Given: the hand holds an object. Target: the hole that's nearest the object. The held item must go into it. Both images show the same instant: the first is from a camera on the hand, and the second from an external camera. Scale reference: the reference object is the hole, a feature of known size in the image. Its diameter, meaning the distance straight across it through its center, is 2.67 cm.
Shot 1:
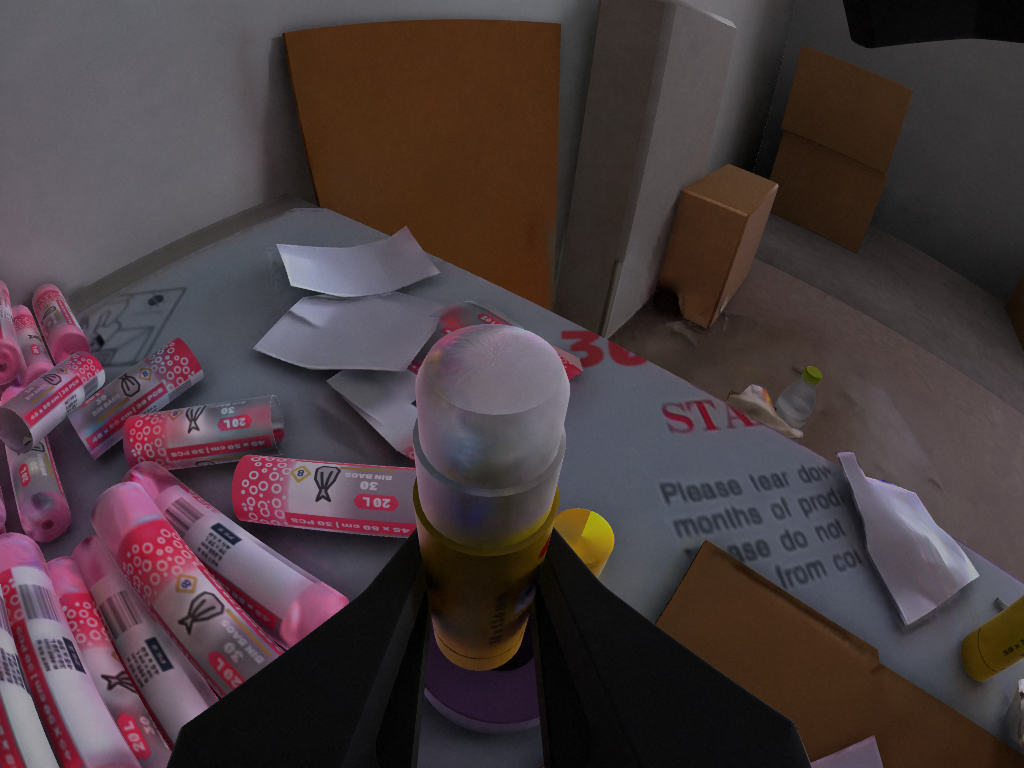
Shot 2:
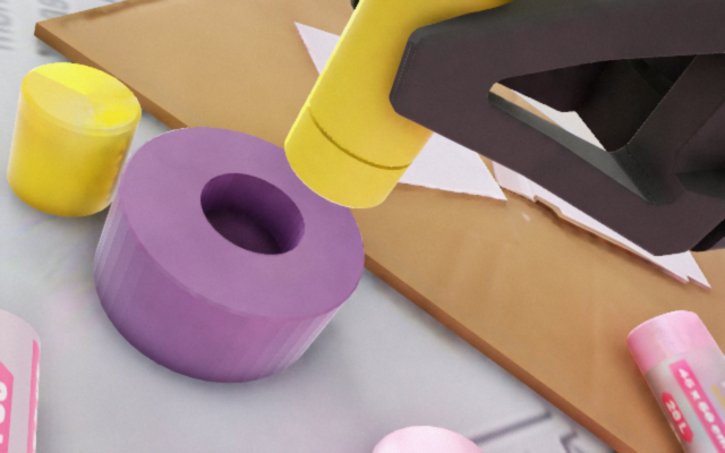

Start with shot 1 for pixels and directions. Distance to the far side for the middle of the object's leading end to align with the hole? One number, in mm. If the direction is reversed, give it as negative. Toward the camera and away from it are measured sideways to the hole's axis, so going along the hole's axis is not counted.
+8.6
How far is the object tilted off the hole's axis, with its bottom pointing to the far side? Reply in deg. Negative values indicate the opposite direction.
-0.8
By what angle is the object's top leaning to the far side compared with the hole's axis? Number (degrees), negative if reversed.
+0.8
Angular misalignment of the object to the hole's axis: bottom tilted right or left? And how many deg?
0.7° right
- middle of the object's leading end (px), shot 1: [478, 629]
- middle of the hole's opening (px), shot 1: [501, 633]
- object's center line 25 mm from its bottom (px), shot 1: [480, 594]
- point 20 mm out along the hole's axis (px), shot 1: [506, 611]
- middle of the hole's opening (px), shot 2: [254, 211]
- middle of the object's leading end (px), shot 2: [336, 168]
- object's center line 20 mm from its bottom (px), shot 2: [382, 96]
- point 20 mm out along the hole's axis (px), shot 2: [288, 152]
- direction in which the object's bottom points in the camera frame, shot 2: [-0.48, 0.64, 0.60]
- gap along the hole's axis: 24.7 mm
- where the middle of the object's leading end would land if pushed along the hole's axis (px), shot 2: [290, 240]
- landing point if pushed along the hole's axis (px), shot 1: [476, 653]
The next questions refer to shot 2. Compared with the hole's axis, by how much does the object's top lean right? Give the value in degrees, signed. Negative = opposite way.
-0.4
